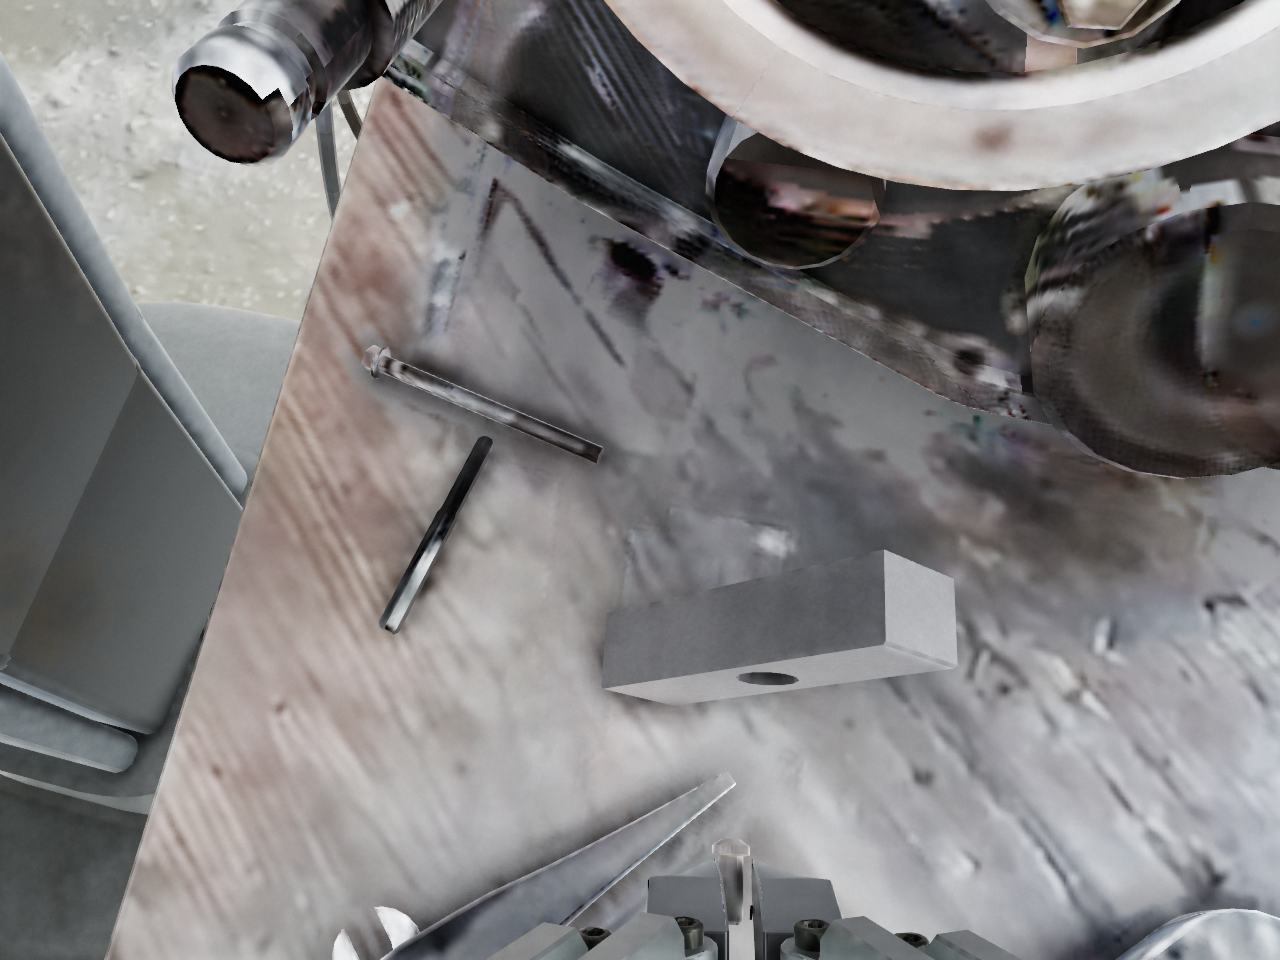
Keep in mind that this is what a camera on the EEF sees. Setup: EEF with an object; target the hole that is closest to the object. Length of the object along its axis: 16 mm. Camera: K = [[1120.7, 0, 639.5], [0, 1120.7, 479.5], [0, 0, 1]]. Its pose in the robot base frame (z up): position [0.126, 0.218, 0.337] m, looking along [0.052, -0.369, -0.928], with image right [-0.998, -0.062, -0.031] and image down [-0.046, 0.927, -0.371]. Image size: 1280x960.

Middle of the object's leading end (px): x=730, y=839
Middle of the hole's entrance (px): x=767, y=678
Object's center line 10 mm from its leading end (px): x=730, y=892
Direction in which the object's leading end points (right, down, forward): [0.04, -0.93, 0.36]

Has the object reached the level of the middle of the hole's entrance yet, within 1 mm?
No
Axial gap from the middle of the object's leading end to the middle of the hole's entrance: 32 mm
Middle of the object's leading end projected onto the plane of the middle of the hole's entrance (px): x=735, y=680

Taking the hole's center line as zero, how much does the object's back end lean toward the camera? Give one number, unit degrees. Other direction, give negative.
-1

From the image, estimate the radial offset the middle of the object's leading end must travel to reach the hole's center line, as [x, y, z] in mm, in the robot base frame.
[-6.4, 0.0, 2.9]

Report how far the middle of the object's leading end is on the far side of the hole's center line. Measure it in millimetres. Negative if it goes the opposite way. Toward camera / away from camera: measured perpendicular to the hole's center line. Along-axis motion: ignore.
3

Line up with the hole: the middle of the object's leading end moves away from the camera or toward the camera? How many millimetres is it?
Toward, 3 mm

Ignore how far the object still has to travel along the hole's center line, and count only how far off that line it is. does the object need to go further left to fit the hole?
no

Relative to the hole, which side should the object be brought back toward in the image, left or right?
Right

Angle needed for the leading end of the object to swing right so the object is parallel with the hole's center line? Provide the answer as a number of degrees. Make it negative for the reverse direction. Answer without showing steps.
1

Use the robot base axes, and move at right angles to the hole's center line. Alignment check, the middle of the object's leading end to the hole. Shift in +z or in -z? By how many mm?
+z, 3 mm

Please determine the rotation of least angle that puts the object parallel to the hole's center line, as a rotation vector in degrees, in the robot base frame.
[1, 0, -1]
